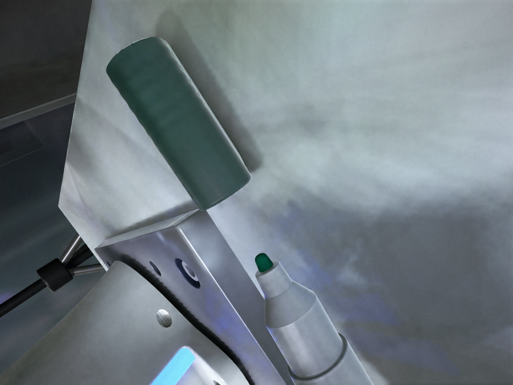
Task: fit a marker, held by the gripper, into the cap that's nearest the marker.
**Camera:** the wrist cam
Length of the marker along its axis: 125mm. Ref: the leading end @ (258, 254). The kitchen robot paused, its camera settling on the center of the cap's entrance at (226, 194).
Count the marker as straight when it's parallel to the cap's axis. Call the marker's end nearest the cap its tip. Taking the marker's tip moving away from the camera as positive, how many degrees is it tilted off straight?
5°
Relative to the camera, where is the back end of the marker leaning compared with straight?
Toward the camera
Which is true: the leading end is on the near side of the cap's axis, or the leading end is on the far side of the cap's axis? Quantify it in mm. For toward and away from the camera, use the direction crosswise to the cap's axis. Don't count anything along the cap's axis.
Hard to tell from this view: somewhere between 12.0 mm to the near side and 1.0 mm to the near side. A closer look or another angle would help.
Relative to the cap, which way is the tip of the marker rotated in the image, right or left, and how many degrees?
Right, 4 degrees
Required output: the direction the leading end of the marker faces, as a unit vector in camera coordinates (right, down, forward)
[-0.49, -0.87, -0.07]
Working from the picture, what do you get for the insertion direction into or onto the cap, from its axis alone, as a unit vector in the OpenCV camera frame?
[-0.54, -0.83, -0.16]
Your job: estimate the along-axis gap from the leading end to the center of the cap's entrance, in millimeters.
16.1 mm
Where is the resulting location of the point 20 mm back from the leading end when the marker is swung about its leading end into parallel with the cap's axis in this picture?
(299, 315)
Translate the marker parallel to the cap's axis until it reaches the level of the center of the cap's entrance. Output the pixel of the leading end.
(223, 201)
